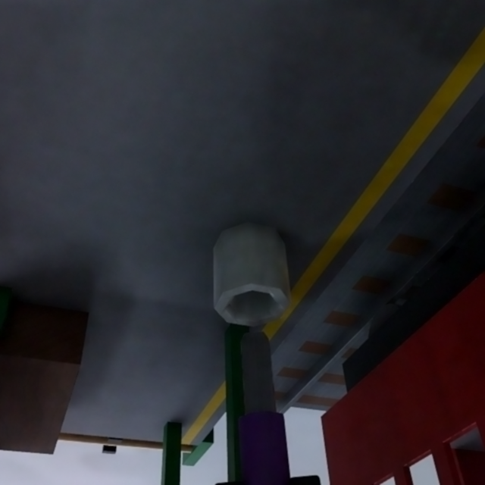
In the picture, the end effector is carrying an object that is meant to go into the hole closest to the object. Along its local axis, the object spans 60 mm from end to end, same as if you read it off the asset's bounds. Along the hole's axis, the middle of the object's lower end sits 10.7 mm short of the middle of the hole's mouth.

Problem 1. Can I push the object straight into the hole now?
Not yet. Swing the object's back end 5° to the near side, pivoting on its leading end. Then guide it straight in.
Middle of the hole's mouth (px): [252, 306]
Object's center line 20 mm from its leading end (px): [260, 403]
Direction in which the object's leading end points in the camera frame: [-0.06, -0.82, 0.57]
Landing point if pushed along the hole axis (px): [253, 305]
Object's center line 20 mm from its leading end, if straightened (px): [259, 400]
